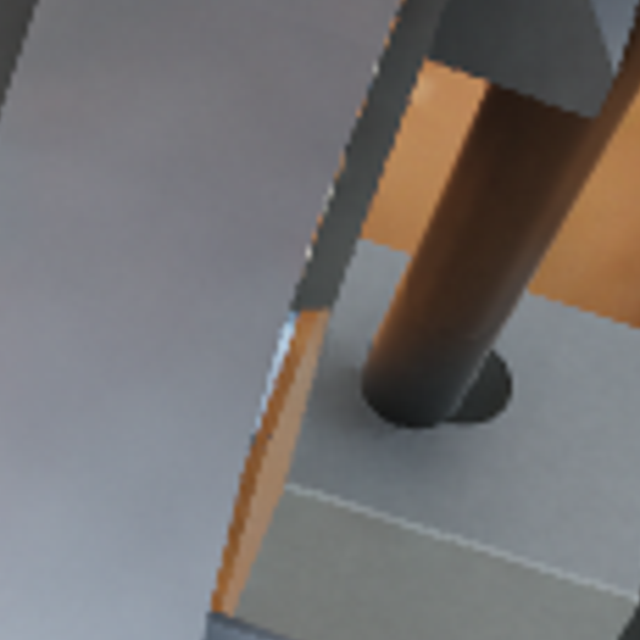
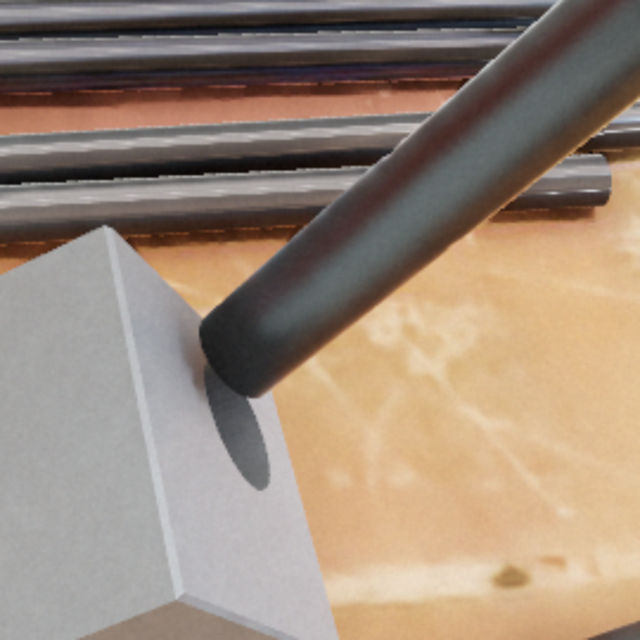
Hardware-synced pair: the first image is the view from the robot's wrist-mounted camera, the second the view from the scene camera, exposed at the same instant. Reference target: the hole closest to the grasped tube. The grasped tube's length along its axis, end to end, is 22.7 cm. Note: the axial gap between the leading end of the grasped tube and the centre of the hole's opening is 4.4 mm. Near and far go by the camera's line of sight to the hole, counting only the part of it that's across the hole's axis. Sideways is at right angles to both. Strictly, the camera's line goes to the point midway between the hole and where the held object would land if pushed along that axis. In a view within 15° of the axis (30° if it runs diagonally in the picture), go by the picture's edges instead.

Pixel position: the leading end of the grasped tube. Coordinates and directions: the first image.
(410, 385)
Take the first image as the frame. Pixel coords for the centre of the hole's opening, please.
(440, 370)
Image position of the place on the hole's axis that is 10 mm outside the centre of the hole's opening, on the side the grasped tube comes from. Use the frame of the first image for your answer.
(466, 312)
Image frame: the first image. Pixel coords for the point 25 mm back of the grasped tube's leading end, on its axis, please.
(453, 300)
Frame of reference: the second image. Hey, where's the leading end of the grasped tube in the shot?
(235, 355)
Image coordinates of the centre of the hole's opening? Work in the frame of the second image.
(238, 423)
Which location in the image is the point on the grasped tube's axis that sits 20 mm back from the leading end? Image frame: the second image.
(363, 247)
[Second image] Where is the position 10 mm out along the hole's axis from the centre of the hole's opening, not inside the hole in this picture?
(314, 391)
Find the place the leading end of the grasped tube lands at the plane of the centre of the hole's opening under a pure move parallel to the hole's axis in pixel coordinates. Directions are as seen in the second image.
(200, 370)
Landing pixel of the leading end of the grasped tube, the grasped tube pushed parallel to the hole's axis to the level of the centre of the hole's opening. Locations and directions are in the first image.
(399, 410)
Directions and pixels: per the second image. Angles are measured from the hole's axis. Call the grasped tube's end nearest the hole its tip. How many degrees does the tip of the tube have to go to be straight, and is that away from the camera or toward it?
18°, toward the camera
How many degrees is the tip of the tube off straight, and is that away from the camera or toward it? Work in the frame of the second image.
18°, away from the camera
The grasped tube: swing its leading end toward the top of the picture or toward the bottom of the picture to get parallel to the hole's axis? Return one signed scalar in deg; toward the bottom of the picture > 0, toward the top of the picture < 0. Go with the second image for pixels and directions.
-13
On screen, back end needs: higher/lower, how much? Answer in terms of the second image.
Lower, 13°
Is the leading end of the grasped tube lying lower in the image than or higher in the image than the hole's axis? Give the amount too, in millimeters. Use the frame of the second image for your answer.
7.3 mm higher
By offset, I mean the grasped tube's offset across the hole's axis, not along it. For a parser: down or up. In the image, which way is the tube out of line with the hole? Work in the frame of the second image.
up
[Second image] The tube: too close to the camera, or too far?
Too close
